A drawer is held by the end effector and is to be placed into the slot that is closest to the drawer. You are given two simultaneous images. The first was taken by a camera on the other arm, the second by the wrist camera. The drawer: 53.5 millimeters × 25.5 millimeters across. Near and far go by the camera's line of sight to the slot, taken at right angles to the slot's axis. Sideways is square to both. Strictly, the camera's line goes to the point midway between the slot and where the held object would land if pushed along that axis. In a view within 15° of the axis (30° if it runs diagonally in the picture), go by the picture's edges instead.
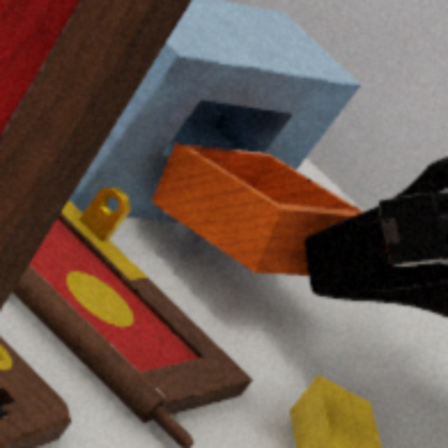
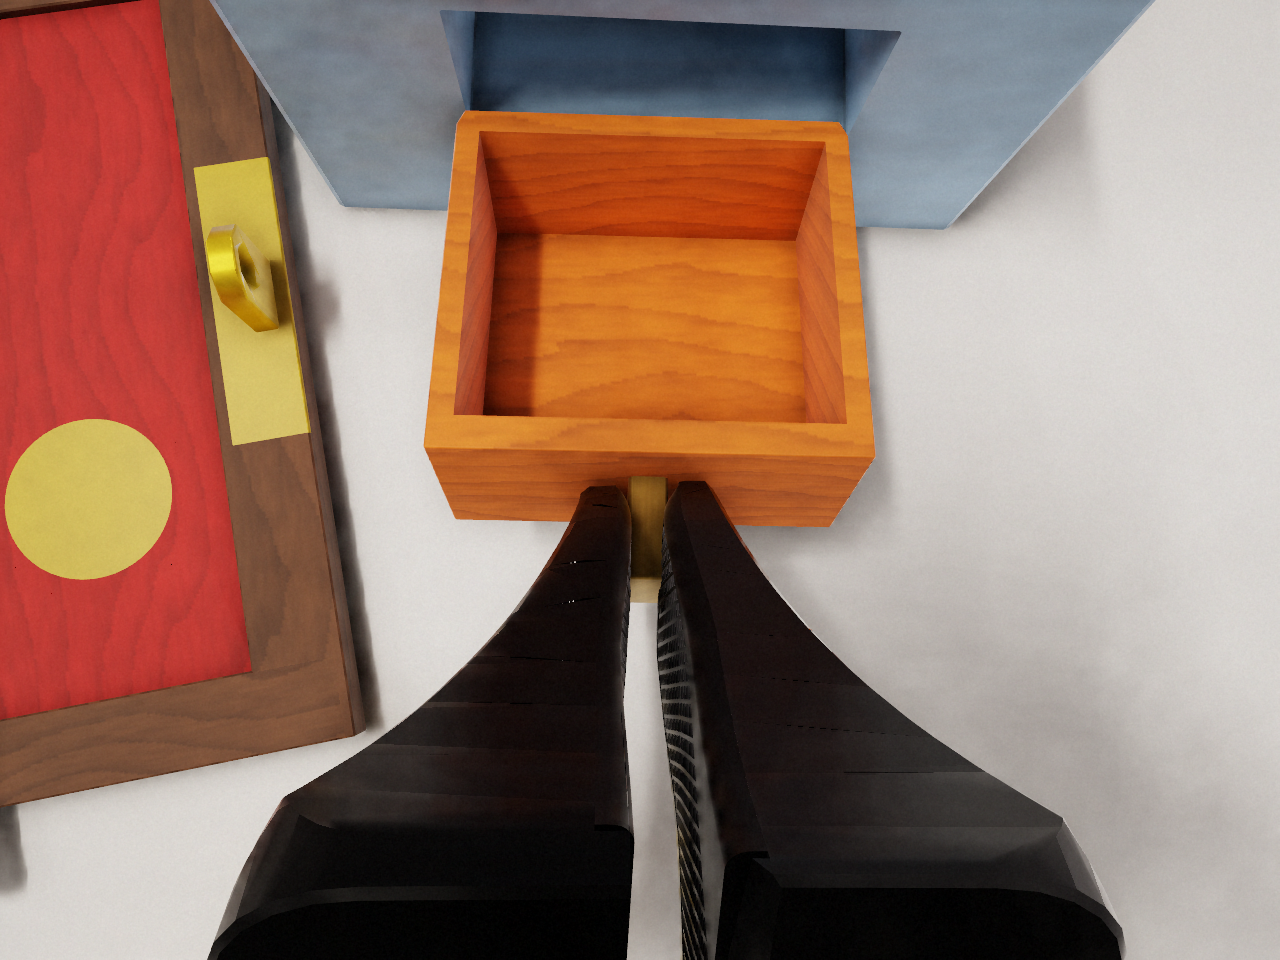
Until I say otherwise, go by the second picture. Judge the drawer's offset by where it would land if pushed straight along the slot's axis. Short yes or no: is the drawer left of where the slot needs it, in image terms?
Yes
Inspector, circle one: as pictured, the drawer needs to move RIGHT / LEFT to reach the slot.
Right
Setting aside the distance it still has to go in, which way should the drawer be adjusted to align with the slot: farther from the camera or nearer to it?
Nearer
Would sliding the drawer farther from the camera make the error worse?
Yes
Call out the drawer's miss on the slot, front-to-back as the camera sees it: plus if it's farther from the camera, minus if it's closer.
+17 mm
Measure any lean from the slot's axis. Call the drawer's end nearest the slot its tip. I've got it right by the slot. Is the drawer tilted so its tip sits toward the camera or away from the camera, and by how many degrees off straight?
Tip away from the camera, 14°
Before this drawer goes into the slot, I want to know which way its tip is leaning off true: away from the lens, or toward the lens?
Away from the lens
